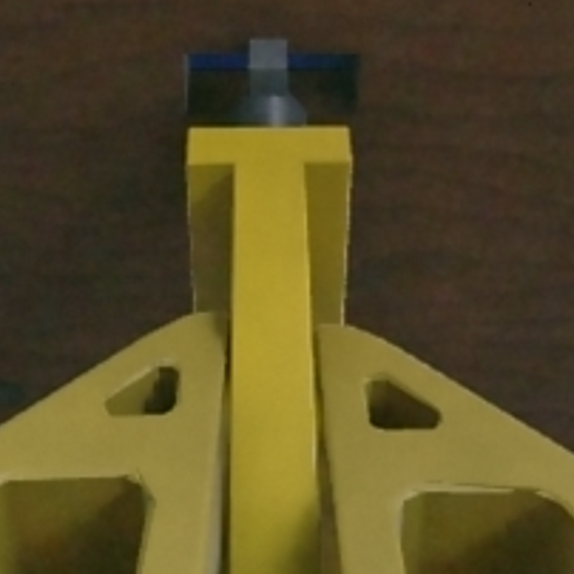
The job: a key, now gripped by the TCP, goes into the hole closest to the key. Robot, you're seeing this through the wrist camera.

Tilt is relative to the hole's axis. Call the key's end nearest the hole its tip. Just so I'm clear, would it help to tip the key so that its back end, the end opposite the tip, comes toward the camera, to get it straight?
No

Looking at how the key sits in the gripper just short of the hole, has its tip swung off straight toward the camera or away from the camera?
Its tip has swung 3° away from the camera.

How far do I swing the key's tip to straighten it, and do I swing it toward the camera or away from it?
3°, toward the camera
